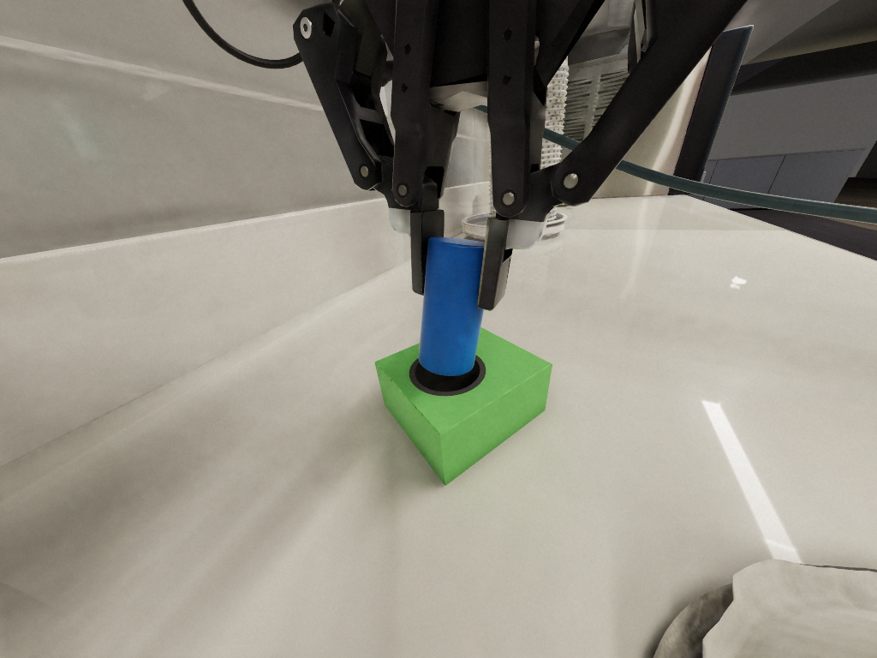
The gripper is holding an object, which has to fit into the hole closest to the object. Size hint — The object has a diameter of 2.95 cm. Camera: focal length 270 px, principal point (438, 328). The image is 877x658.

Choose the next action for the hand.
Swing the object's top 10.2° left and 5.7° to the near side, pivoting on its leading end. Then guide it straight in.
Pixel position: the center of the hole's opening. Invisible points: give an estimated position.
(447, 369)
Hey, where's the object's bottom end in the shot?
(446, 361)
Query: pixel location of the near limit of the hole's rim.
(448, 391)
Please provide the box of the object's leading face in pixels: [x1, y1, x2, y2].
[418, 348, 473, 376]
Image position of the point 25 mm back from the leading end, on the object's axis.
(451, 317)
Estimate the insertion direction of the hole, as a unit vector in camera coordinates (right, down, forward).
[0.07, 0.87, 0.49]
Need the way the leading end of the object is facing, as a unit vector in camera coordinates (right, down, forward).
[-0.10, 0.91, 0.40]
